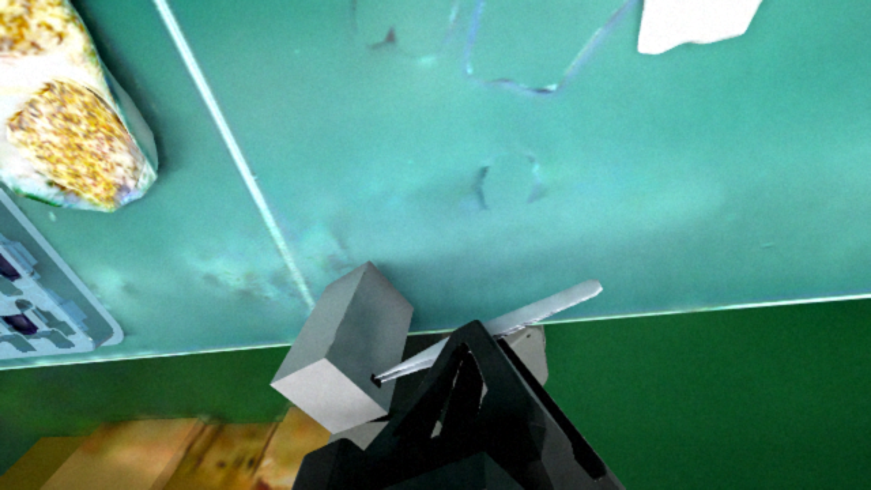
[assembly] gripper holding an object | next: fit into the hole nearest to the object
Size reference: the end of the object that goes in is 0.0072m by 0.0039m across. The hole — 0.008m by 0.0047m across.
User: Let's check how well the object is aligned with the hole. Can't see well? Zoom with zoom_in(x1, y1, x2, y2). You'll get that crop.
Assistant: zoom_in(310, 310, 450, 450)
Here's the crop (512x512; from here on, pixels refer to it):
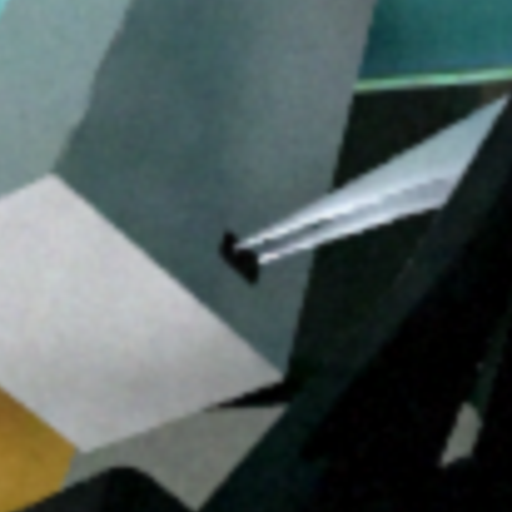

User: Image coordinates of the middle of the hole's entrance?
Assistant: [240, 257]

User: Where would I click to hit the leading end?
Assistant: [248, 253]

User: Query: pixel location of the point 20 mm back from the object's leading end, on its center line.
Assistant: [362, 204]

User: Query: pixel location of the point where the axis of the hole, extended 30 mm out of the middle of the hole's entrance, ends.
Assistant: [410, 186]

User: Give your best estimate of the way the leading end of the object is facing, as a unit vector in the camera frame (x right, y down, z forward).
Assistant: [-0.81, 0.46, 0.37]

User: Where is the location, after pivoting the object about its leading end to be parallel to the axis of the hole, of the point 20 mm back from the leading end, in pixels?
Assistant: [361, 206]

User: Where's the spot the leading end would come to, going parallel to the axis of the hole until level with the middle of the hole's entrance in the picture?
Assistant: [232, 260]

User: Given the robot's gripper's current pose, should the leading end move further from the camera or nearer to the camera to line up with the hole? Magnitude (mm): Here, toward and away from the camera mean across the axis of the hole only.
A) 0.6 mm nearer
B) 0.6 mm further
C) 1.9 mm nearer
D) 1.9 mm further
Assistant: D

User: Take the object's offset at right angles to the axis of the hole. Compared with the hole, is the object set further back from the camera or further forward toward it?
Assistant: Further forward

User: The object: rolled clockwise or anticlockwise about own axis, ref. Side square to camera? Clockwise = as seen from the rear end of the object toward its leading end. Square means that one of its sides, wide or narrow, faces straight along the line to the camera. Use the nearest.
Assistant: Clockwise

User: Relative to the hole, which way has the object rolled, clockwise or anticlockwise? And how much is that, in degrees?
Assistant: Can't tell exactly from this view: probably between 11° anticlockwise and 46° anticlockwise. A closer look or another angle would help.
